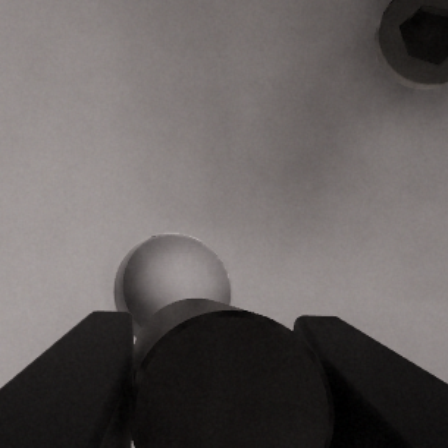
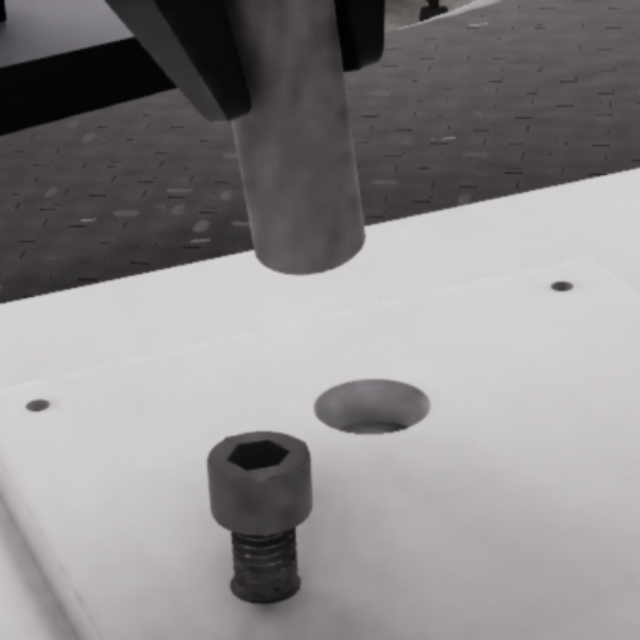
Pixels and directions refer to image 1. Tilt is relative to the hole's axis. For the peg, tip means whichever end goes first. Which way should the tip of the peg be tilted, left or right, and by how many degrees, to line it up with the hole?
Right, 9 degrees

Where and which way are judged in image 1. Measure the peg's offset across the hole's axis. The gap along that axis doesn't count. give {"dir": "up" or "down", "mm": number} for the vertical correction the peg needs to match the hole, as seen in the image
{"dir": "up", "mm": 5.8}

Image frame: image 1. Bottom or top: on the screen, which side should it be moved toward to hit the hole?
top

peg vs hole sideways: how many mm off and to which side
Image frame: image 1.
6.2 mm, right

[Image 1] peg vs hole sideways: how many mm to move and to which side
6.2 mm, left

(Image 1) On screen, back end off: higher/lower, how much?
Higher, 6°
